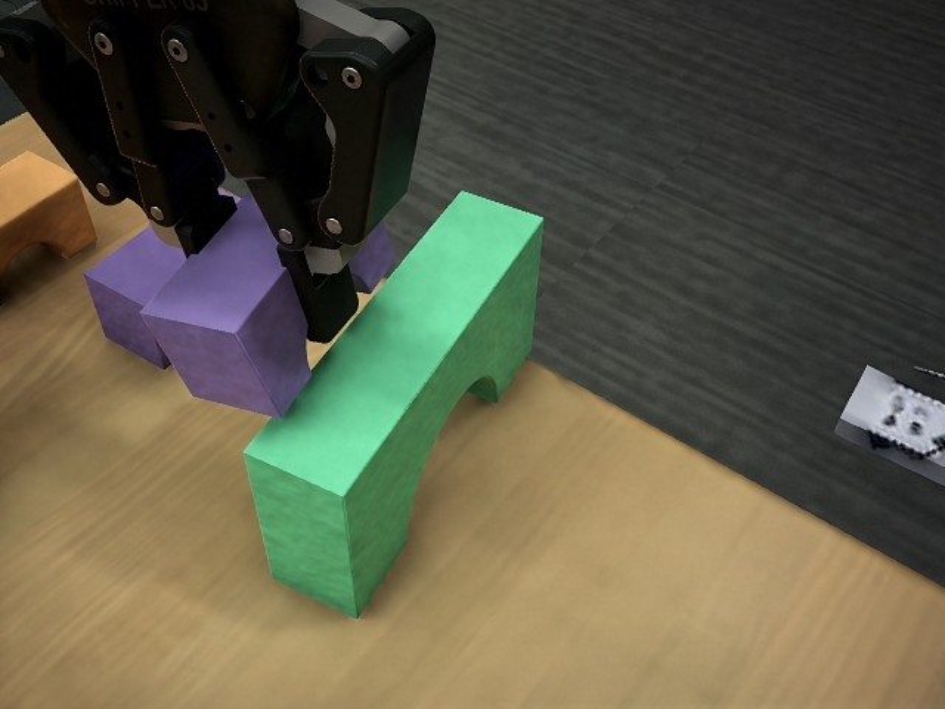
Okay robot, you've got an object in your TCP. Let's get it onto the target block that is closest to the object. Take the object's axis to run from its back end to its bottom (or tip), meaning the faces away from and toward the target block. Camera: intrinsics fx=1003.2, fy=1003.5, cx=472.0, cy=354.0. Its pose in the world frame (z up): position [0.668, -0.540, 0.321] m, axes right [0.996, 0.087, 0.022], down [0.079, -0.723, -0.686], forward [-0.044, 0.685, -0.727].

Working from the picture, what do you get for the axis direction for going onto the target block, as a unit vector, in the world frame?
[0.00, 0.00, -1.00]
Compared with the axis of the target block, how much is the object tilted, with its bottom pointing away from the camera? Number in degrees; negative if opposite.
-3.0
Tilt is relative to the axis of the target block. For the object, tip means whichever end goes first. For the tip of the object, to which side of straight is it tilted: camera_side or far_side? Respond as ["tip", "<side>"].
["tip", "camera_side"]
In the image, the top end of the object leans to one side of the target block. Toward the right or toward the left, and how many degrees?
Toward the left, 13.9°
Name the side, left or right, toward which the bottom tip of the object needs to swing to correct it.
left
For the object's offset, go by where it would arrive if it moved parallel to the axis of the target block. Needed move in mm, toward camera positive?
-7.4 mm
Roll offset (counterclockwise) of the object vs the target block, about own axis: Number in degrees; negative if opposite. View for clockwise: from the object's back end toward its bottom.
0.6
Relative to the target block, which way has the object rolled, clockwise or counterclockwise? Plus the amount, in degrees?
counterclockwise, 0.6 deg
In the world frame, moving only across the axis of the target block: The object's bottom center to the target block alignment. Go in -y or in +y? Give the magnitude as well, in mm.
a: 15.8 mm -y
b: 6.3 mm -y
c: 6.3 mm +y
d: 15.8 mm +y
d
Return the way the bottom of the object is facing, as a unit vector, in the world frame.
[0.25, 0.00, -0.97]
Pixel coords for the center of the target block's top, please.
(410, 321)
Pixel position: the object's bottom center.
(298, 324)
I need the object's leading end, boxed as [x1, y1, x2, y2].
[191, 244, 397, 419]
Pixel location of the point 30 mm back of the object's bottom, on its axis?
(265, 256)
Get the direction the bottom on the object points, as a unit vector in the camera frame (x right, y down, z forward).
[0.22, 0.68, 0.70]
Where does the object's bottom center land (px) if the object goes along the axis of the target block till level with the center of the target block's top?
(301, 345)
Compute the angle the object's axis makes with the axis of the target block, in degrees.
14.2 deg
